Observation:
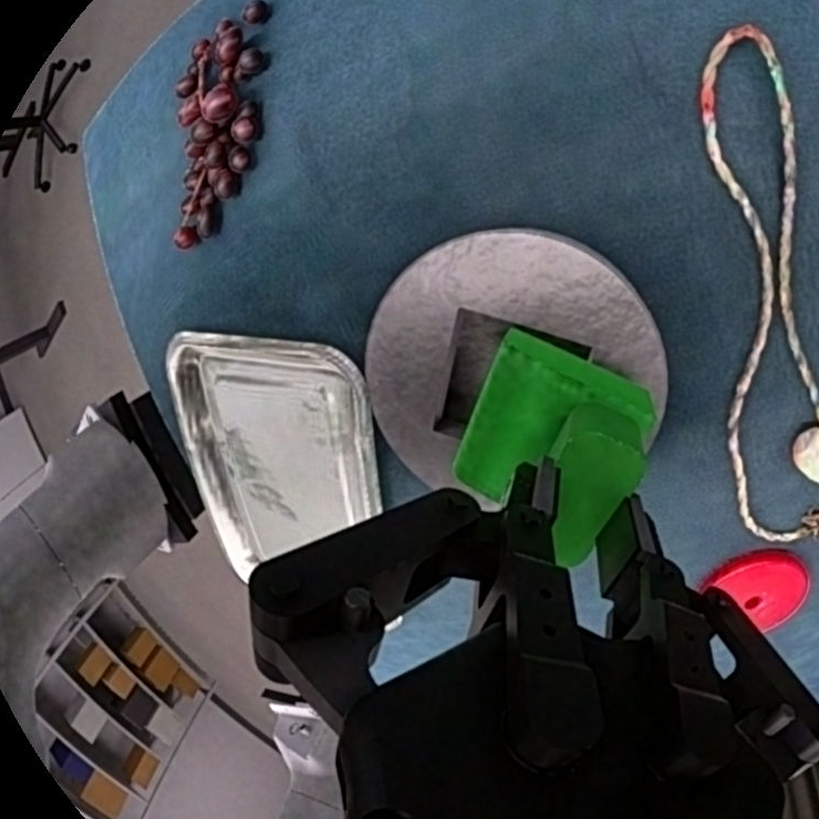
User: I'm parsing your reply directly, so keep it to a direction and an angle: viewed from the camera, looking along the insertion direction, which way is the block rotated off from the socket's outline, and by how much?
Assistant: clockwise 7°

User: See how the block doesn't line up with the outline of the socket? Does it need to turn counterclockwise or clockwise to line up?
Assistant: counterclockwise

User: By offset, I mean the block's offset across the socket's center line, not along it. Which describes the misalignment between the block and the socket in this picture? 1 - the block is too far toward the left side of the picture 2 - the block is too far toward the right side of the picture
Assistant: 2

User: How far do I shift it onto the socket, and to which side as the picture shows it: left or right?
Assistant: 22.9 mm to the left
